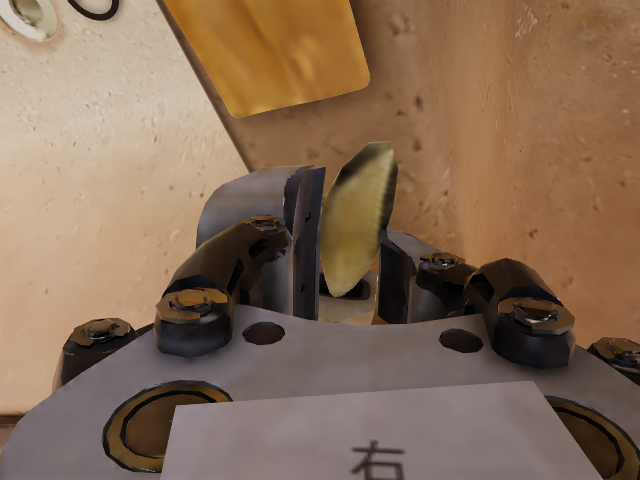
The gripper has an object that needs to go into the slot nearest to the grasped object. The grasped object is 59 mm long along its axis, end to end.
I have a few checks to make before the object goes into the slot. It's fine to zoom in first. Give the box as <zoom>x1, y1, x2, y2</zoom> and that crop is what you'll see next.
<zoom>230, 180, 420, 370</zoom>
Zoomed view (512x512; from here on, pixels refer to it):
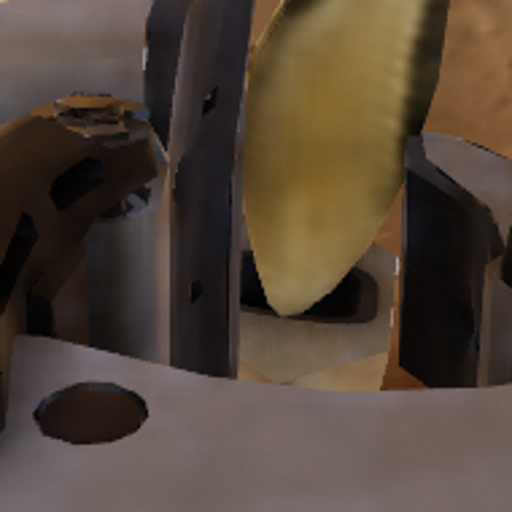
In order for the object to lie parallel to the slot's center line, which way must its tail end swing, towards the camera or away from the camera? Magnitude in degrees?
towards, 5°
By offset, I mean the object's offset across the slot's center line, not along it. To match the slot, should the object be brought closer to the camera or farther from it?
Farther
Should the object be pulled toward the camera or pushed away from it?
pushed
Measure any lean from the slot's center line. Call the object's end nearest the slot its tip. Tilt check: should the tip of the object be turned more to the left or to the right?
right
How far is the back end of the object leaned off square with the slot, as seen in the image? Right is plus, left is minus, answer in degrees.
5°
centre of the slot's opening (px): [292, 285]
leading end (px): [284, 312]
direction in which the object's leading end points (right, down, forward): [-0.16, 0.71, 0.69]
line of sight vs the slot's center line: 36°
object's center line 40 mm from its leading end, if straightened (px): [320, 75]
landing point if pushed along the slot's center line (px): [283, 320]
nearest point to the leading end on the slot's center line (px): [293, 278]
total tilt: 7°
